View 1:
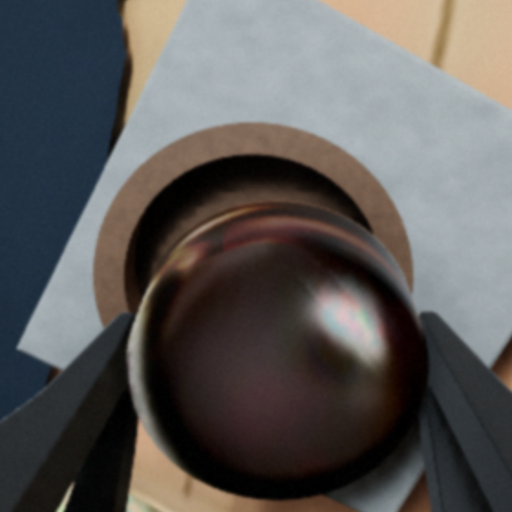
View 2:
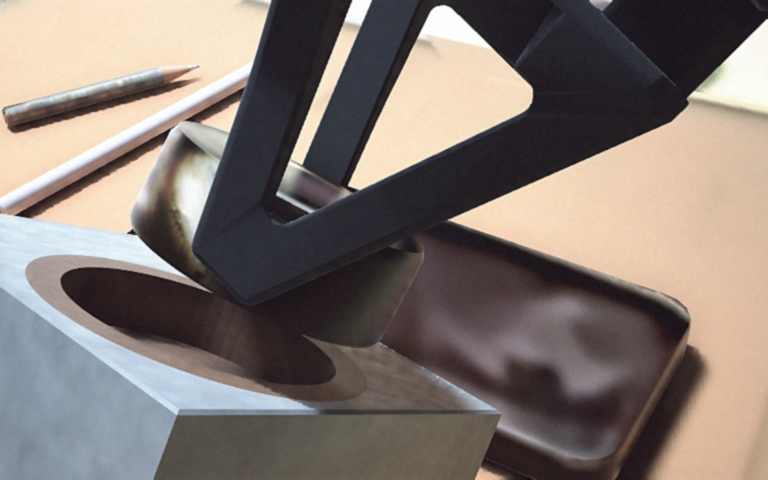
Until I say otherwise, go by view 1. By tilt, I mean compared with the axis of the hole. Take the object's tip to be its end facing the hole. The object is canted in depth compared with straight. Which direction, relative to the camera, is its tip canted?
Toward the camera
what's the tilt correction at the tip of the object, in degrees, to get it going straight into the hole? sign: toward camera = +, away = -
-7°
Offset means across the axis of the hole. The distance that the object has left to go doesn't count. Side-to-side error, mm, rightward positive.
6 mm
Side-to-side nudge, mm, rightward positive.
-6 mm
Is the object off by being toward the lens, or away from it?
Away from the lens, 5 mm.
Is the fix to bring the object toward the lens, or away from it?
Toward the lens, 5 mm.
